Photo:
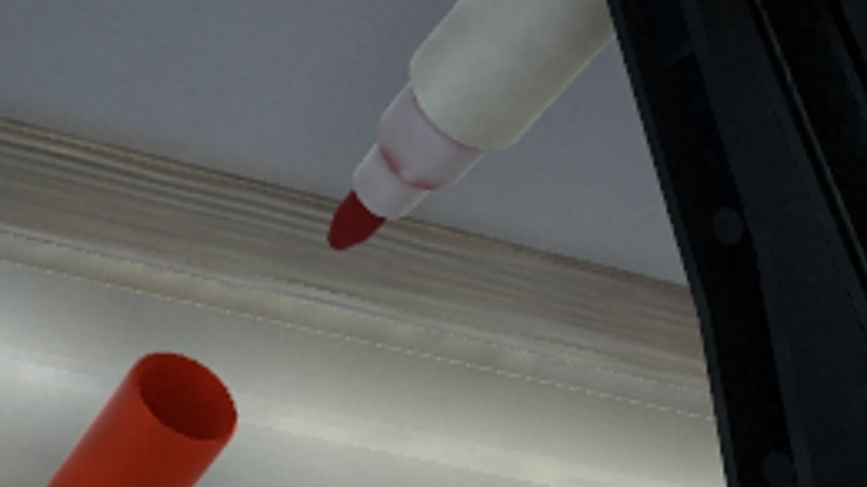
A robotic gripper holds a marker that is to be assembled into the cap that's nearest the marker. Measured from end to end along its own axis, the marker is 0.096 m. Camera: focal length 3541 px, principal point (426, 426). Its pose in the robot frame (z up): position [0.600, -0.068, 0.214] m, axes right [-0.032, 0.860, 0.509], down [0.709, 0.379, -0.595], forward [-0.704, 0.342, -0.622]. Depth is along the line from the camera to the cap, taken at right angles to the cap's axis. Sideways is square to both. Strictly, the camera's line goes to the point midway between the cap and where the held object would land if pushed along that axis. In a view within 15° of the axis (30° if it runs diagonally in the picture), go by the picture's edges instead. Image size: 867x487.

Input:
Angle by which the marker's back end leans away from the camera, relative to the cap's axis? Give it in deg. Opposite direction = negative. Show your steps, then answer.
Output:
If it were straight, the marker would be seen about 53° from end-on
It's seen about 51° from end-on
Its back end leans 53 - 51 = 2° towards the camera, so its bottom points away from the camera
Answer: -2

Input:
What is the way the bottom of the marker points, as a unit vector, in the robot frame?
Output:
[-0.05, -0.03, -1.00]

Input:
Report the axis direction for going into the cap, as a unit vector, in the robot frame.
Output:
[0.00, 0.00, -1.00]

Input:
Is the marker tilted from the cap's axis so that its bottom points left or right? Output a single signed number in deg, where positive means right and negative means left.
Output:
-3

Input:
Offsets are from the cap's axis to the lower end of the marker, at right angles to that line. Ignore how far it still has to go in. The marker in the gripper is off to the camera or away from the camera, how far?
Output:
Away from the camera, 3.2 mm.

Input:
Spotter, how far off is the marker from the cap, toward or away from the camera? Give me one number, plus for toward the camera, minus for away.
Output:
-3.2 mm

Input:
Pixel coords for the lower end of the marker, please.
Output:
(333, 245)

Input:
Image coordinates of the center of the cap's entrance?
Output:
(185, 397)

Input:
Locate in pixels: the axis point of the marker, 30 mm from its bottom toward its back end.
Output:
(530, 23)

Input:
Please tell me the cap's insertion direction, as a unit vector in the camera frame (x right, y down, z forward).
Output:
[-0.51, 0.59, 0.62]

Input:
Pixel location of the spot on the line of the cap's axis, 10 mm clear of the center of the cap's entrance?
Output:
(240, 327)

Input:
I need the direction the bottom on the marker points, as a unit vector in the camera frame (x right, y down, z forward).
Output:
[-0.53, 0.55, 0.64]

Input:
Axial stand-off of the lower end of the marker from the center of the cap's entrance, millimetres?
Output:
20.7 mm

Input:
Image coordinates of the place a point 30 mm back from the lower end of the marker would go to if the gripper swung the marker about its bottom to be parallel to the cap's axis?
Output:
(521, 7)

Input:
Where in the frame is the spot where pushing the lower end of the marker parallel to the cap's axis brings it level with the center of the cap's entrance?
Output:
(217, 392)
